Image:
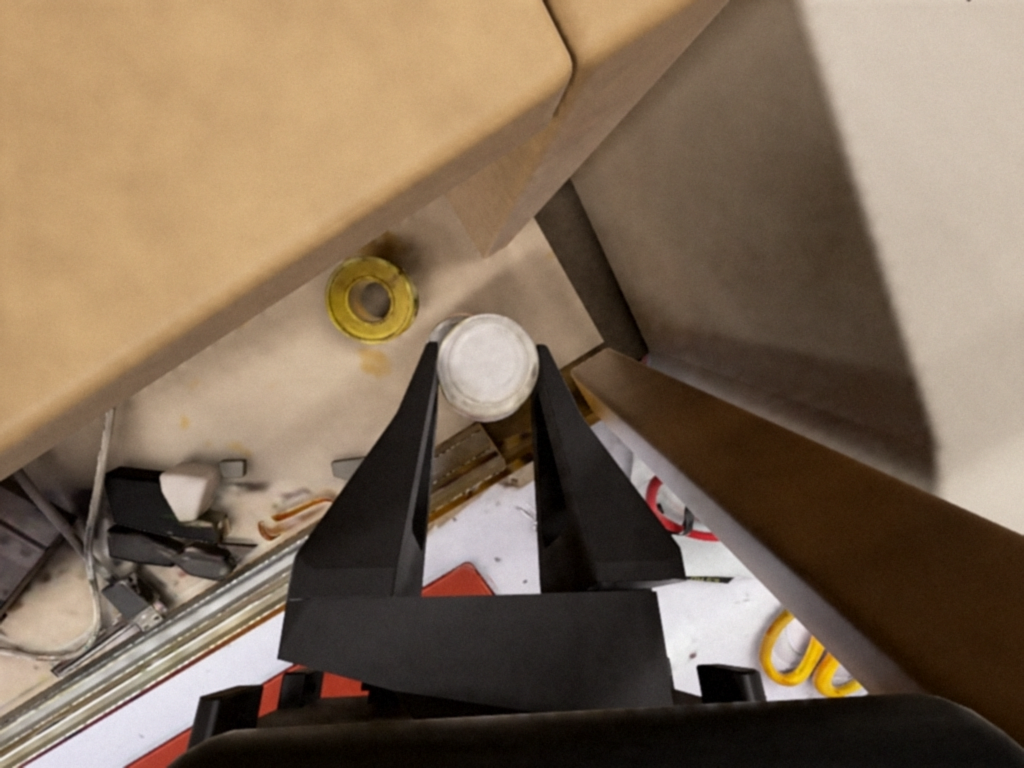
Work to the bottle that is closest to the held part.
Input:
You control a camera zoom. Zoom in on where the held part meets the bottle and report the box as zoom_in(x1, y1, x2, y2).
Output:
zoom_in(380, 210, 610, 440)
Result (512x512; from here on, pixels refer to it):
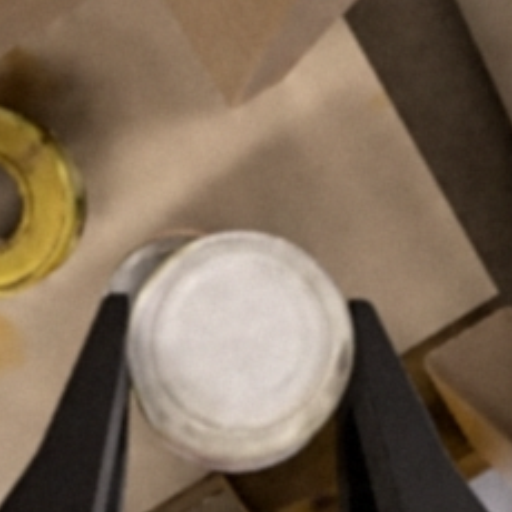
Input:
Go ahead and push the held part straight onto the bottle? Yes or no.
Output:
No. Tilt the held part's rear end 23 degrees toward the bottom of the picture, pivoting on its leading end. Shift the held part 0.82 cm to the left and 0.37 cm toward the top of the picture. Then push it straight on.
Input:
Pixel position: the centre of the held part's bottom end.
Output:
(236, 362)
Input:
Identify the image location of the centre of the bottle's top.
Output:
(181, 329)
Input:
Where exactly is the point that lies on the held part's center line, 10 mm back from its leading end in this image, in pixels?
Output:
(240, 347)
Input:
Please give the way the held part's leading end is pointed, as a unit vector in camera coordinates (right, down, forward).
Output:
[-0.11, 0.18, 0.98]
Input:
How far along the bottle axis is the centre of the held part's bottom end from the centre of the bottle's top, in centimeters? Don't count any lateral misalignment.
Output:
Can't tell exactly when looking along the axis: probably 0.40 to 2.10 cm. A look from the side would help.
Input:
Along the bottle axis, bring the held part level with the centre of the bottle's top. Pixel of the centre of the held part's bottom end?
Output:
(234, 352)
